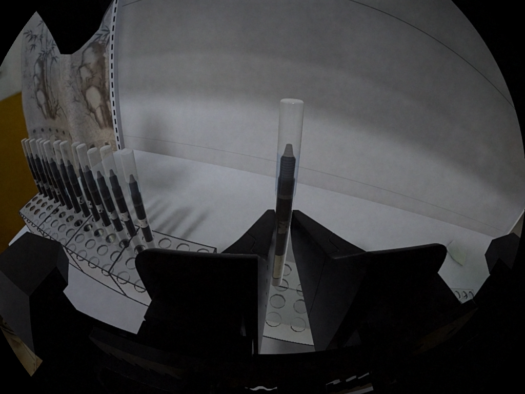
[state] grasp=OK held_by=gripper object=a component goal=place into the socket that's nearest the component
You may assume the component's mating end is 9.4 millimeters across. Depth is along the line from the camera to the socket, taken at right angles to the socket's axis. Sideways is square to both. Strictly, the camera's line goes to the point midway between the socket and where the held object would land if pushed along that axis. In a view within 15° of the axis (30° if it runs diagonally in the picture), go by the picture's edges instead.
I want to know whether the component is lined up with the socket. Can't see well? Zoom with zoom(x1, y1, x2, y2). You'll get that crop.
zoom(220, 220, 320, 320)
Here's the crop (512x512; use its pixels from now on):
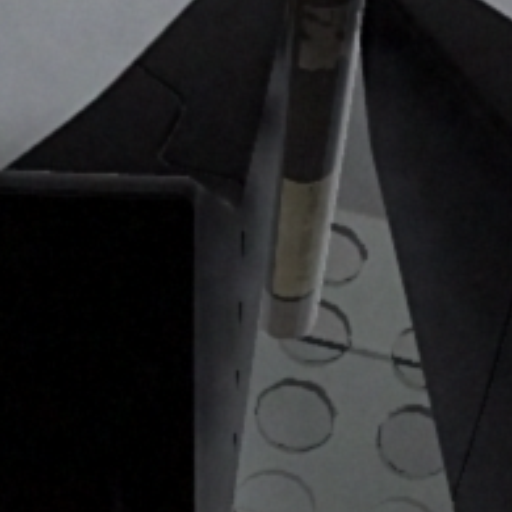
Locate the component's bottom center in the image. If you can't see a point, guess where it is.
(285, 316)
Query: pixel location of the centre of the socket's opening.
(314, 329)
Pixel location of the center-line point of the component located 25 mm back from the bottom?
(295, 228)
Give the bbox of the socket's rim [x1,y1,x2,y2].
[278, 298, 350, 361]
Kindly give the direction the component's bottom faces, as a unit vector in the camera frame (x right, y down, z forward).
[-0.01, 0.81, 0.59]
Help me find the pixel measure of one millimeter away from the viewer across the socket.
5.3
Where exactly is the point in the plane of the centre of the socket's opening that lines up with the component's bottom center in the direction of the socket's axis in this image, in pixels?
(282, 322)
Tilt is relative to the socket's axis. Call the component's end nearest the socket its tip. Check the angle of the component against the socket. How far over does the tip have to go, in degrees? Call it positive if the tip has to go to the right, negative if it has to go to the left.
-6°
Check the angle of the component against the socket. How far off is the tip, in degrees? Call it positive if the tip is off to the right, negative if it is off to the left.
+6°
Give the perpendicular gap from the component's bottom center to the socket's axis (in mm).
5.1
